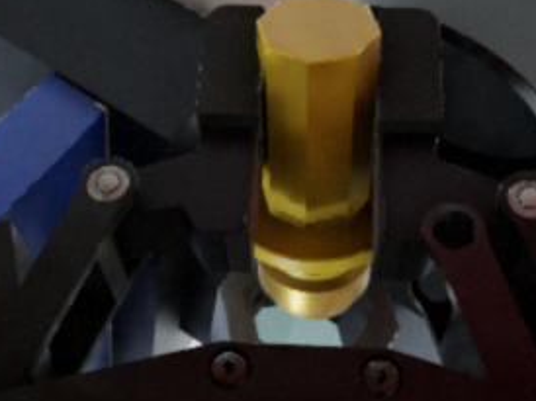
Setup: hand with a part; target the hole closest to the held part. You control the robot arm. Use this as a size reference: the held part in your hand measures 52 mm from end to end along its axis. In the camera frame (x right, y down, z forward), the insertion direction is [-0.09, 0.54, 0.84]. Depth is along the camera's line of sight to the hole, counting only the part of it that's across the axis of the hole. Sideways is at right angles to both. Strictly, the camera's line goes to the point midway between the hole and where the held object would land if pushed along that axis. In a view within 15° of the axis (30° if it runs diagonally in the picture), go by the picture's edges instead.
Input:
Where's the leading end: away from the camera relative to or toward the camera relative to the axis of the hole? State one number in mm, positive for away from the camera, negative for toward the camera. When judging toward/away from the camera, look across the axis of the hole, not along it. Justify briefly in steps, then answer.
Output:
Leading end at (313, 285), hole at (310, 306)
Gap along the axis ≈ 3.6 mm
Pushed straight in, it lands at (309, 295)
Its miss has a component of 10.2 px away from the camera
Scale that way ≈ 5.21 px/mm
Offset = 10.2 / 5.21 = 2.0 mm
So: 2.0
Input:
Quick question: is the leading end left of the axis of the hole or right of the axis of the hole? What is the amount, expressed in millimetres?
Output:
Left, 0.7 mm
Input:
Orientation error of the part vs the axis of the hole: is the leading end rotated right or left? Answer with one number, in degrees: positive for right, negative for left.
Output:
12
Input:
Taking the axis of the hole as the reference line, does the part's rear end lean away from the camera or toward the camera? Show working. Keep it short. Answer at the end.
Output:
Leading end at (313, 285)
50 mm back along its center line: (317, 37)
If it were straight, that would be at (382, 99)
The difference has a component of 46.4 px away from the camera
At about 5.96 px/mm, that's 46.4 / 5.96 = 7.8 mm
Its rear end leans asin(7.8 / 50) = 9° that way, so its leading end points toward the camera
So: Away
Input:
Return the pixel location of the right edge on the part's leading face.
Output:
(360, 296)
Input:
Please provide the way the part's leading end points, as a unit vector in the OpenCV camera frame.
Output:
[0.05, 0.71, 0.70]
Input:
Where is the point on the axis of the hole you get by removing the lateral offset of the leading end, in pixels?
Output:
(313, 296)
